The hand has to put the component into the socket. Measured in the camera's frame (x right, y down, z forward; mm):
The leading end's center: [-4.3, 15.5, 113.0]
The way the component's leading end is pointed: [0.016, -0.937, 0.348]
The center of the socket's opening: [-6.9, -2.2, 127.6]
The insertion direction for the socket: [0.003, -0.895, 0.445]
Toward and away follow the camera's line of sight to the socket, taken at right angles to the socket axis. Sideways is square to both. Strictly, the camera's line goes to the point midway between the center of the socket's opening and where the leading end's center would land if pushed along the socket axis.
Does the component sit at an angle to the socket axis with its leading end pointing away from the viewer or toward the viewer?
Toward
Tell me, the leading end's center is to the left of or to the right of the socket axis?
Right
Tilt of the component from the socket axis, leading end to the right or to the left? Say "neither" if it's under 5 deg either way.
neither
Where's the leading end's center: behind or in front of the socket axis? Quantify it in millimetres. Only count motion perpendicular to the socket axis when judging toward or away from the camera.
In front, 5 mm
